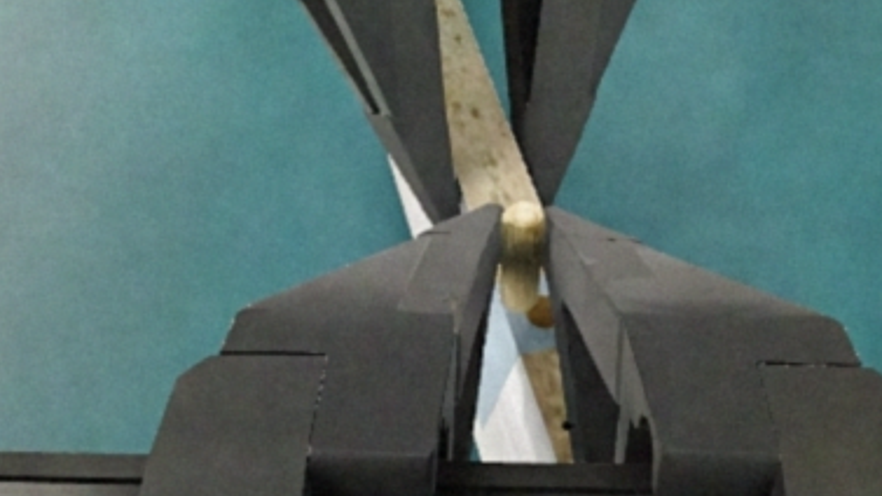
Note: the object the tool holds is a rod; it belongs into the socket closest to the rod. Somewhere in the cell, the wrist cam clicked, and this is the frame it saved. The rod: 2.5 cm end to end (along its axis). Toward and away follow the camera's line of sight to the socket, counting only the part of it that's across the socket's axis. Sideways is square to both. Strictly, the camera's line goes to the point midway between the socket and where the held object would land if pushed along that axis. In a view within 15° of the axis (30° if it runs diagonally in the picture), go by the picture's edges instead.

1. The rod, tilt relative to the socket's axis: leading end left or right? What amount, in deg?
Right, 10°

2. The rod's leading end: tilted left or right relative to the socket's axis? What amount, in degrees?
Right, 10°

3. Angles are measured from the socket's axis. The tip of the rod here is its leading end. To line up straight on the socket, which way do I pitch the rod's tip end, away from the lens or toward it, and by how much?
Away from the lens, 5°

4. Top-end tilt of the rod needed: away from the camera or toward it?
The top end needs tilting 5° toward the camera.

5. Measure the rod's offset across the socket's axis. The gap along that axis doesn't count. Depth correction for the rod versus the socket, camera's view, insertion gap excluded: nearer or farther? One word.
farther

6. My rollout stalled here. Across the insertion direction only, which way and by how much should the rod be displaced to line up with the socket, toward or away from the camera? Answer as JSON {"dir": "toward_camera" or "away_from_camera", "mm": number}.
{"dir": "away_from_camera", "mm": 3.8}

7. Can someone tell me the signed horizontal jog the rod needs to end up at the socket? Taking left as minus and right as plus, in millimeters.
+5.6 mm

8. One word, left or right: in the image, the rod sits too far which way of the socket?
left
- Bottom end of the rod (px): [518, 299]
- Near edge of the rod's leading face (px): [512, 314]
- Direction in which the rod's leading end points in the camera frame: [-0.03, 0.65, 0.76]
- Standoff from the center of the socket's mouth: 0.68 cm
